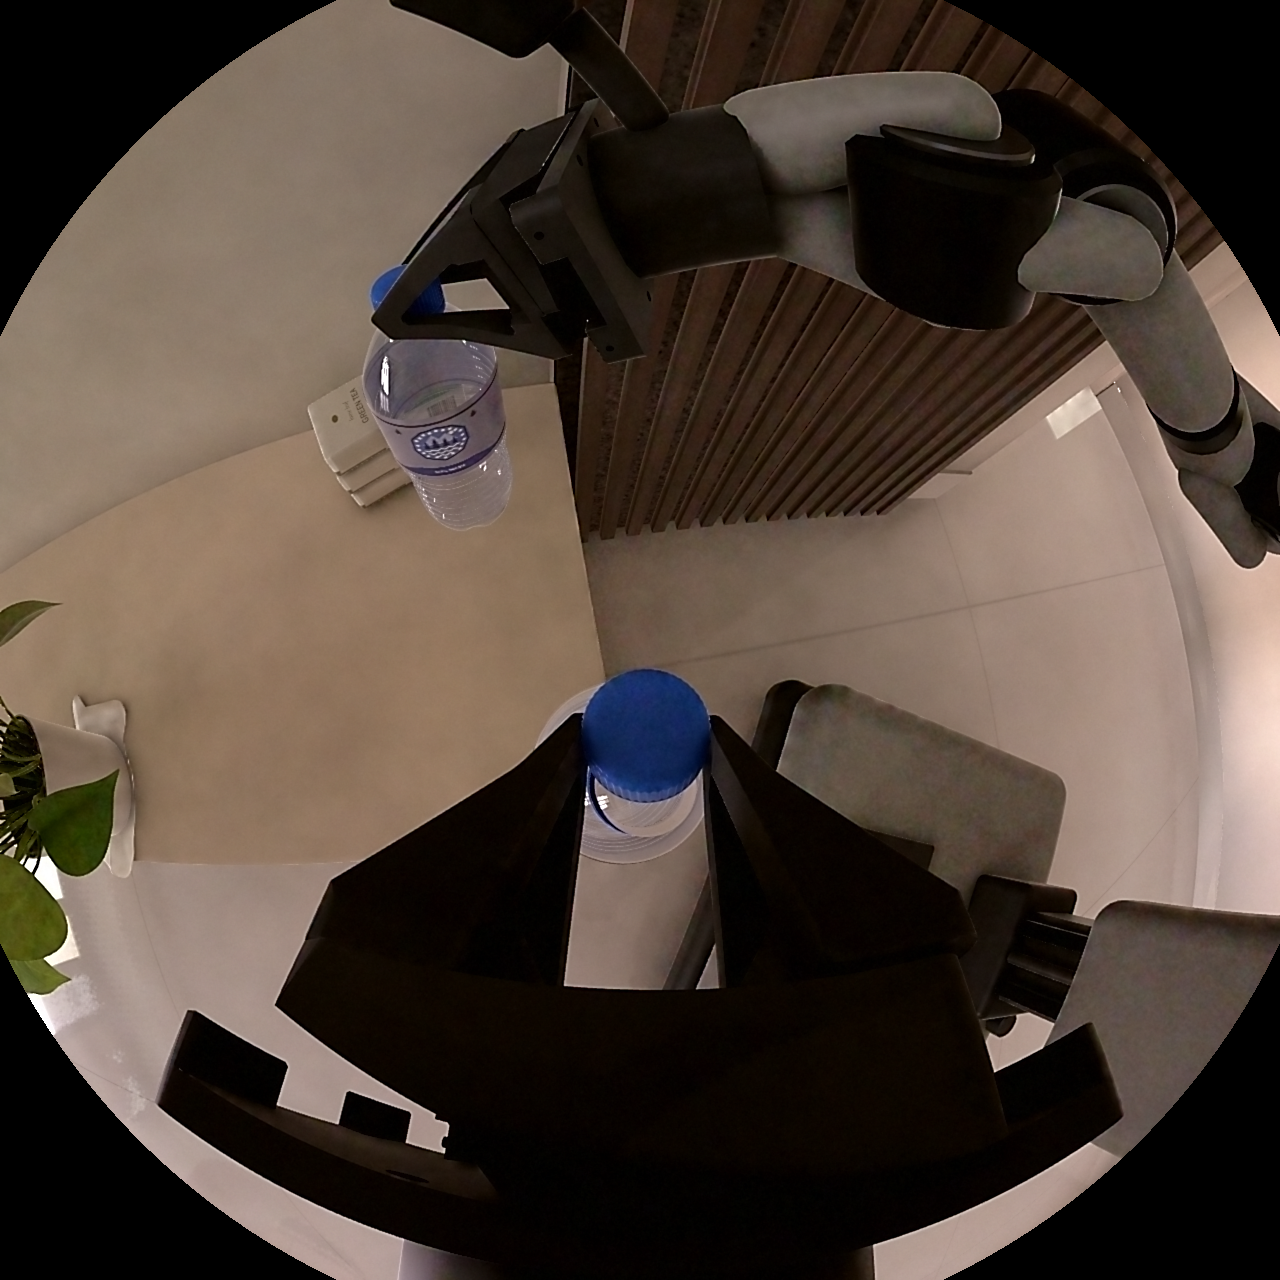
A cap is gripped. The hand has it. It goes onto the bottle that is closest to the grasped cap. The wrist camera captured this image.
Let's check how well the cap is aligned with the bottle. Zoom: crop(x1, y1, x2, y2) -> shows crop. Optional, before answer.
crop(520, 620, 830, 930)
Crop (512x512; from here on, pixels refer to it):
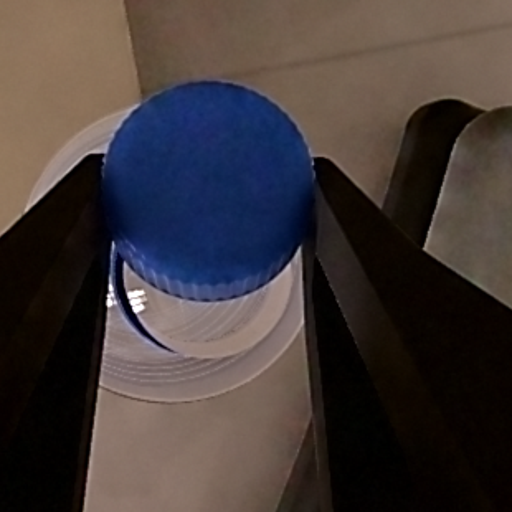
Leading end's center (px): [207, 202]
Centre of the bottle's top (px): [211, 277]
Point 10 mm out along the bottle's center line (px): [222, 284]
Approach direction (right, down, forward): [-0.15, 0.20, 0.97]
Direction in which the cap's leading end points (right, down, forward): [0.01, 0.46, 0.89]
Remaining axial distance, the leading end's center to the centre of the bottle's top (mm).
Unclear from nearly end-on: roughly 2 to 15 mm. A look from the side would settle it.
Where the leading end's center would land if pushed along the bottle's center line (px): [200, 202]
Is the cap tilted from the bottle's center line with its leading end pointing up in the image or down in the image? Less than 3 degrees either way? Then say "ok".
Down
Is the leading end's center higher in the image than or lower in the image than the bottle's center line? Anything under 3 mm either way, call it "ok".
Higher
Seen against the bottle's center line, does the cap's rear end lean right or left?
Left
